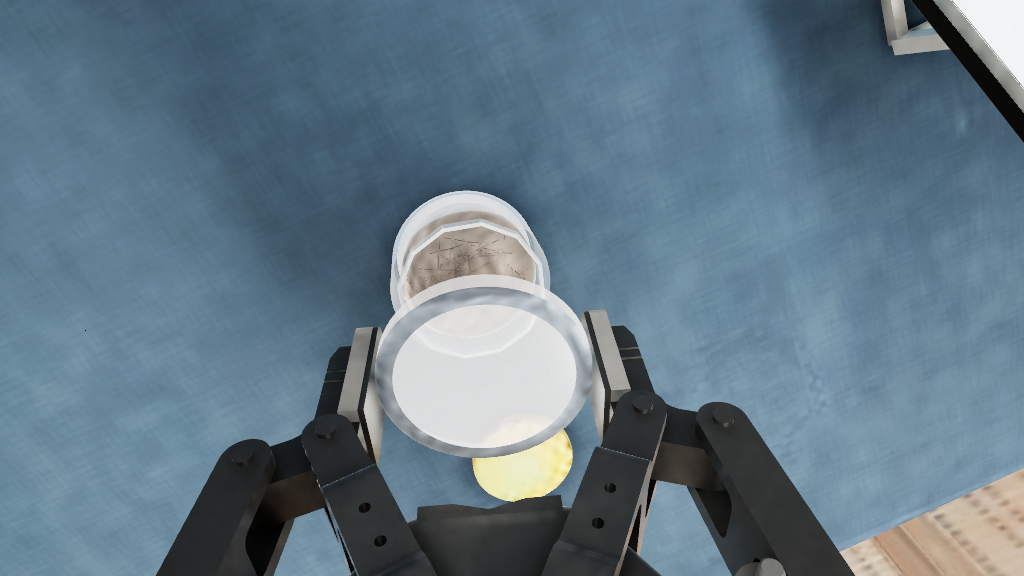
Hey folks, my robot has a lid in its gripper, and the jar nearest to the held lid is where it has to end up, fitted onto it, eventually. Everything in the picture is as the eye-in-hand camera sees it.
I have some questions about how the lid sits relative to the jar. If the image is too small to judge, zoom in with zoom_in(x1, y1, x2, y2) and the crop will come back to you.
zoom_in(330, 170, 690, 530)
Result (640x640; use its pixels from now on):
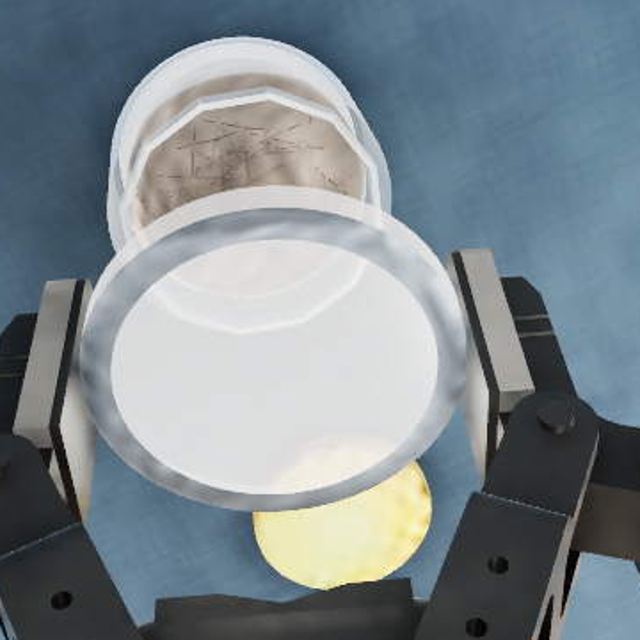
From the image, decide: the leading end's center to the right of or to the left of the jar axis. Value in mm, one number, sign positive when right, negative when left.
-2
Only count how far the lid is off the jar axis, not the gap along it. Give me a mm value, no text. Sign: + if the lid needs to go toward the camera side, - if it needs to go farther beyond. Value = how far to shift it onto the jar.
-3
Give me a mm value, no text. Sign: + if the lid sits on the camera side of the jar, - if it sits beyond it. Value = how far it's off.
3
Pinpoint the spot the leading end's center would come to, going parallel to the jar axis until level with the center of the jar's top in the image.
(243, 207)
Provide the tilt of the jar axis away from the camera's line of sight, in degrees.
25°
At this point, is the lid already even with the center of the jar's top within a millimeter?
no
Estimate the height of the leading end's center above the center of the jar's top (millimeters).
57 mm
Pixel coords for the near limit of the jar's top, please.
(226, 95)
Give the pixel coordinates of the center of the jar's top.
(254, 219)
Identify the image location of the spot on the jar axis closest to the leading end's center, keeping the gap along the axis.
(287, 362)
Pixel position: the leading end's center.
(274, 348)
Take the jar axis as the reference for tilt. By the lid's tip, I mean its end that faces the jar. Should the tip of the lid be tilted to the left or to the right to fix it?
The tip should be tilted to the left.
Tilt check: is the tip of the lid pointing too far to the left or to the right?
right
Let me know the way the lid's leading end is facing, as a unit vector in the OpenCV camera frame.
[-0.07, -0.52, 0.85]
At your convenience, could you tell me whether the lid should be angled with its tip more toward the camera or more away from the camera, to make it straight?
Away
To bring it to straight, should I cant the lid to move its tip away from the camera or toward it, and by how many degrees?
Tip away from the camera, 6°
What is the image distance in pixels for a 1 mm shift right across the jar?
4.8
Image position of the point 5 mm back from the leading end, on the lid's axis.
(275, 367)
